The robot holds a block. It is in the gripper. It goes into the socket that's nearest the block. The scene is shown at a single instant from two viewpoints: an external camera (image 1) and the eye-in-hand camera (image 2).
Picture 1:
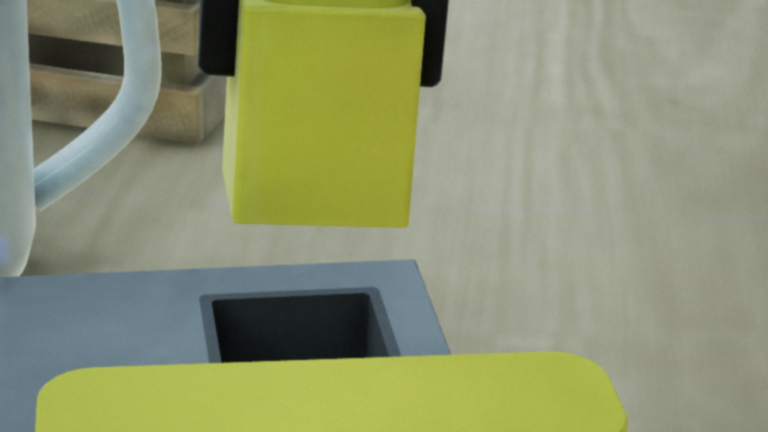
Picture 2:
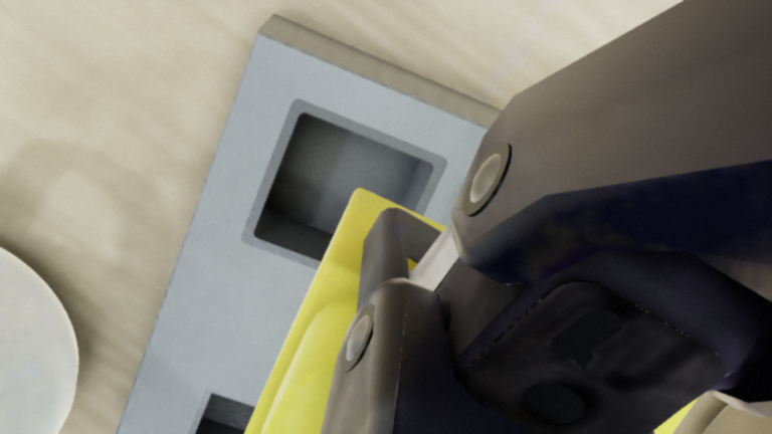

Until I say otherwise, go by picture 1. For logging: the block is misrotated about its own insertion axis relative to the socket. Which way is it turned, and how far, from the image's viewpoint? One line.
clockwise 2 degrees

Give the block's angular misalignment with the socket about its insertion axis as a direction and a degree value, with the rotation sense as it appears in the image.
clockwise 2 deg

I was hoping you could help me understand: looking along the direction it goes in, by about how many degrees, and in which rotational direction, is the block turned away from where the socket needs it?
2° clockwise

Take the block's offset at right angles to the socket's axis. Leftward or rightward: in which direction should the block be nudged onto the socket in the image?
Leftward

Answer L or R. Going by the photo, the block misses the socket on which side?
R

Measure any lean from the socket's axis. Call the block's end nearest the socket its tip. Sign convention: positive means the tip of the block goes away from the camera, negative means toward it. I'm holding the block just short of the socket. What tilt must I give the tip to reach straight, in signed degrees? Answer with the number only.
8

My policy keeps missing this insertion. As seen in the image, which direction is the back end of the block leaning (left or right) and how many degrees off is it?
Right, 2 degrees

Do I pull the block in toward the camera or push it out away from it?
Push it out away from the camera, 12.1 mm.

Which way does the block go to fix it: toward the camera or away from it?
Away from the camera, 12.1 mm.
